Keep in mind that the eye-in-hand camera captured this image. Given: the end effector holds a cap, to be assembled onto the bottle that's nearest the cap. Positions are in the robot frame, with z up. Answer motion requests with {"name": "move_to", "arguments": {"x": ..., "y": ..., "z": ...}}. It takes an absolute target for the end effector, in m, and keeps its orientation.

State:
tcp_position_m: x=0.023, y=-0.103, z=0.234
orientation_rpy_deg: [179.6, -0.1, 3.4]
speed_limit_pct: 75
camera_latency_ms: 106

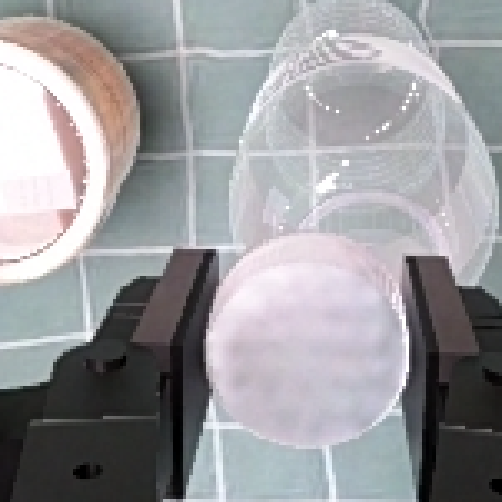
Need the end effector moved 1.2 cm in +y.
{"name": "move_to", "arguments": {"x": 0.023, "y": -0.091, "z": 0.234}}
